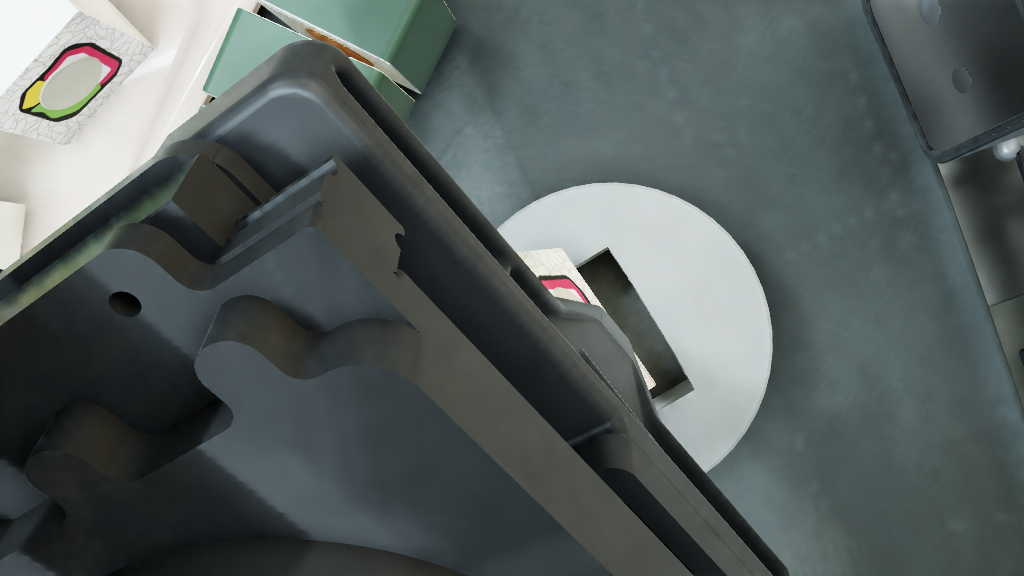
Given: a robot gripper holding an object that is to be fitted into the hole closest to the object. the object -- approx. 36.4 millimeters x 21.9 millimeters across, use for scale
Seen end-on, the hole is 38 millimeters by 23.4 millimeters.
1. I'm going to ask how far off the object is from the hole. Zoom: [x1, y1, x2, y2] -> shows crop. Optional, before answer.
[380, 30, 820, 470]
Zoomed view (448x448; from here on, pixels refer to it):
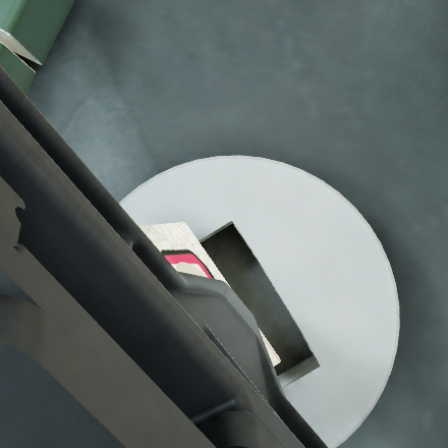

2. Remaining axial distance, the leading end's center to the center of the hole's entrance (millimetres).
Unclear from nearly end-on: probably 0 to 11 mm. A look from the side would help.

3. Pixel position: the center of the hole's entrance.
(232, 318)

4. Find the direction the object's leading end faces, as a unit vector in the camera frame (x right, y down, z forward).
[0.38, -0.07, 0.92]

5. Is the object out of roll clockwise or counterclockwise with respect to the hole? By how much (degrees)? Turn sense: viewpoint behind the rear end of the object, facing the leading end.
5 degrees counterclockwise

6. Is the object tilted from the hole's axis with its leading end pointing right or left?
Right

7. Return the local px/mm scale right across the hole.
4.5

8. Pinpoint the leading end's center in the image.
(195, 317)

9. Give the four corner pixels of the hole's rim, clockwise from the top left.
(144, 273), (233, 219), (322, 365), (231, 418)

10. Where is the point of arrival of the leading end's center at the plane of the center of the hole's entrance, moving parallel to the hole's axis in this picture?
(196, 315)

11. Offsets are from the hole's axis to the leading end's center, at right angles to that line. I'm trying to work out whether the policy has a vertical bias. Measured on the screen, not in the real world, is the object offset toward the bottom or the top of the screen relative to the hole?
Top

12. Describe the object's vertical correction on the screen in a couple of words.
Move it down
